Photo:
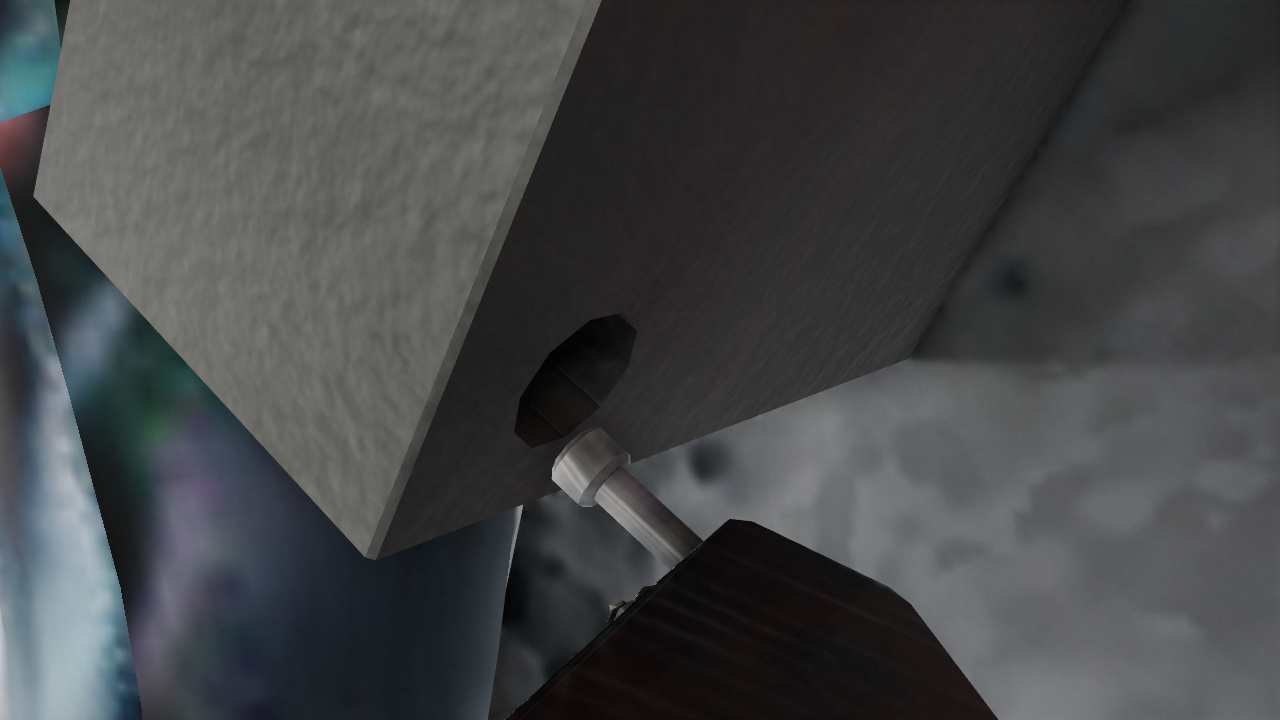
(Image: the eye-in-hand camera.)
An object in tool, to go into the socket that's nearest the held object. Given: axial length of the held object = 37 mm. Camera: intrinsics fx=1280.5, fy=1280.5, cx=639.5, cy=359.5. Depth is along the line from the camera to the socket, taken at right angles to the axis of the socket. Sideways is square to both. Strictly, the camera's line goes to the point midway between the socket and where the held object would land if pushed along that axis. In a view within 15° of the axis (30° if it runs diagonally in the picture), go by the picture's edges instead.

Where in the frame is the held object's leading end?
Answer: (573, 450)
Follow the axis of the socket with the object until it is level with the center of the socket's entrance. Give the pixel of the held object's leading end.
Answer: (539, 419)
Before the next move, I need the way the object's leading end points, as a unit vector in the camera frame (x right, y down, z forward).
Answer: [-0.72, -0.63, 0.28]
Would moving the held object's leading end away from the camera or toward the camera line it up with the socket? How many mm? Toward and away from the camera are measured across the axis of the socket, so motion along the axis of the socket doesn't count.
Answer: away, 0.2 mm
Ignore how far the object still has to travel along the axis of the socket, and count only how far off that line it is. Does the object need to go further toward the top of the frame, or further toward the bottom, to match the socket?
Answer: Further toward the top
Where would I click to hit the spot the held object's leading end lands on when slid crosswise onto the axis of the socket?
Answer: (610, 411)
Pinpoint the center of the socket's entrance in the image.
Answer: (576, 381)
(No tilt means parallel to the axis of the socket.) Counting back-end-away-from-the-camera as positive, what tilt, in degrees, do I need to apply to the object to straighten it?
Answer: -8 degrees
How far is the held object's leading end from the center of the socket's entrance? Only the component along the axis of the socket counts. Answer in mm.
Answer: 2.9 mm
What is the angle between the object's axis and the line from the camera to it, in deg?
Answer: 74°
